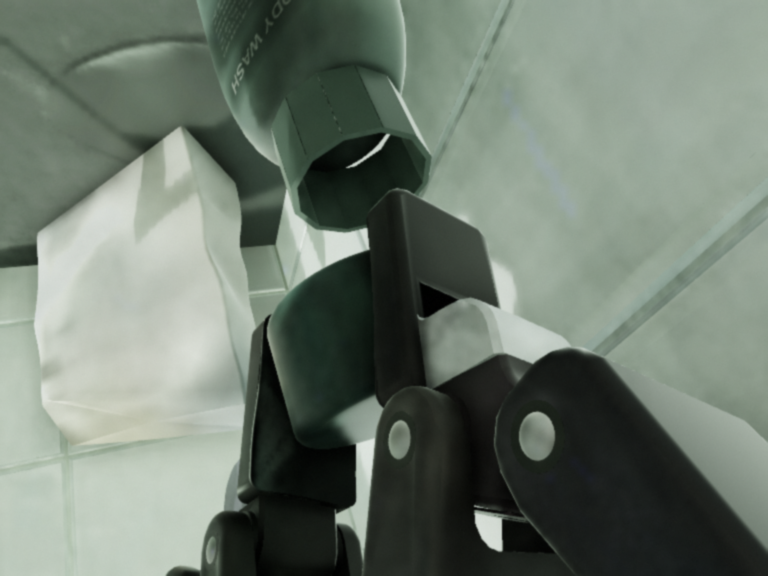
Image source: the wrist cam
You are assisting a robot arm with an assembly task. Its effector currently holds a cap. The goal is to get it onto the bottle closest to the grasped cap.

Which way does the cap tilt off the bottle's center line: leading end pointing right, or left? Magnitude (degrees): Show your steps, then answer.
Leading end at [357, 295]
10 mm back along its center line: [374, 341]
If it were straight, that would be at [373, 339]
The difference has a component of 0.2 px right
At about 5.41 px/mm, that's 0.2 / 5.41 = 0.0 mm
Its back end leans asin(0.0 / 10) = 0° that way
Final answer: 0 degrees
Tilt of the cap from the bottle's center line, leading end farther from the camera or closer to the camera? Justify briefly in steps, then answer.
If it were straight, the cap would be seen about 60° from end-on
It's seen about 66° from end-on
Its back end leans 66 - 60 = 6° farther from the camera, so its leading end points closer to the camera
Final answer: closer
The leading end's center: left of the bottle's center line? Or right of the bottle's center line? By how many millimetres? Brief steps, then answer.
Leading end at [357, 295], bottle at [362, 185]
Gap along the axis ≈ 28.6 mm
Pushed straight on, it lands at [319, 187]
Its miss has a component of 41.1 px left
Scale that way ≈ 4.53 px/mm
Offset = 41.1 / 4.53 = 9.1 mm
Final answer: left, 9.1 mm
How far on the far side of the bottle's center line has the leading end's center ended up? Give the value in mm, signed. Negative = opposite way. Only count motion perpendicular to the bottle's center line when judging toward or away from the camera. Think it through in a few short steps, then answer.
Leading end at [357, 295], bottle at [362, 185]
Gap along the axis ≈ 28.6 mm
Pushed straight on, it lands at [319, 187]
Its miss has a component of 13.7 px closer to the camera
Scale that way ≈ 2.99 px/mm
Offset = 13.7 / 2.99 = 4.6 mm
Final answer: -4.6
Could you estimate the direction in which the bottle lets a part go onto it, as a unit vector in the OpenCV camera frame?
[-0.32, -0.81, 0.49]
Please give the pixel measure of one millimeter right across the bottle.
4.5
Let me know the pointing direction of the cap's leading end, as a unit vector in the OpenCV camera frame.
[-0.33, -0.86, 0.40]
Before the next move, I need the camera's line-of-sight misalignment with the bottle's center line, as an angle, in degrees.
50 degrees
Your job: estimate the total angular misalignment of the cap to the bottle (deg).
6 degrees
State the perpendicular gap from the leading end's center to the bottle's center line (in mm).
10.2 mm
